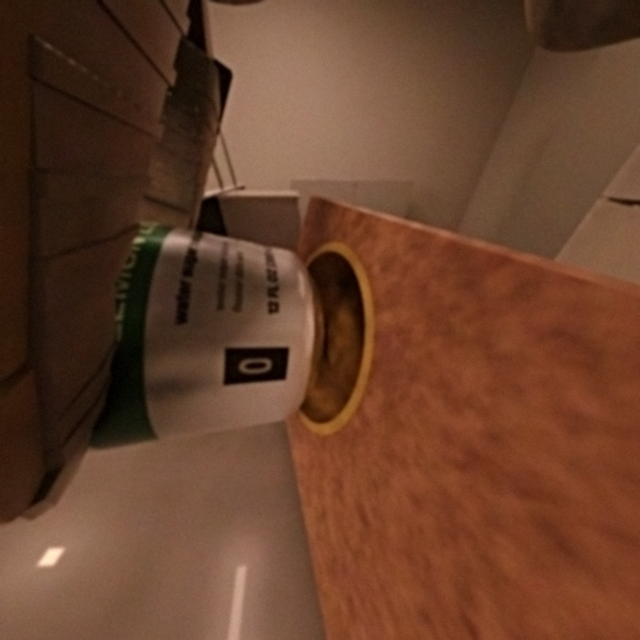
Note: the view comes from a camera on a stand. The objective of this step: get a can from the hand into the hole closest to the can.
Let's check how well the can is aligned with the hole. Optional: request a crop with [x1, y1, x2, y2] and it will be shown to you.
[30, 170, 420, 560]
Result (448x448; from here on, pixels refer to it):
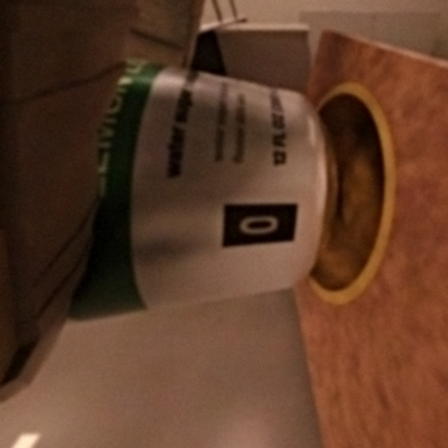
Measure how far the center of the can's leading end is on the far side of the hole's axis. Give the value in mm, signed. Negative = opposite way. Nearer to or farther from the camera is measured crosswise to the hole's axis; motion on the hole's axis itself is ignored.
3.5
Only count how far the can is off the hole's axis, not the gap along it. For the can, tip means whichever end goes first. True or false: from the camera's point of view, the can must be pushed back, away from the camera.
False
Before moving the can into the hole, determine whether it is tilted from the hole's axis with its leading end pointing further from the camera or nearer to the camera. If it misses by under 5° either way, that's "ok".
ok
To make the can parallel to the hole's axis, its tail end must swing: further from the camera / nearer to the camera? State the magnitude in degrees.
0.9° nearer
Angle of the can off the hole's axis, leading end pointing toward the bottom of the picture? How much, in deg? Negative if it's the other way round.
-1.3
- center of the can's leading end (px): (310, 188)
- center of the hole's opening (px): (323, 188)
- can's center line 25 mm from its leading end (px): (238, 184)
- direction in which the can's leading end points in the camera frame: [0.90, 0.07, 0.44]
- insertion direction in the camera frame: [0.89, 0.10, 0.45]
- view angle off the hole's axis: 65.4°
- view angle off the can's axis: 69.7°
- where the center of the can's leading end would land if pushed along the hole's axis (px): (319, 188)
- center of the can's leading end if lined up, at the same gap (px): (313, 187)
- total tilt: 1.6°
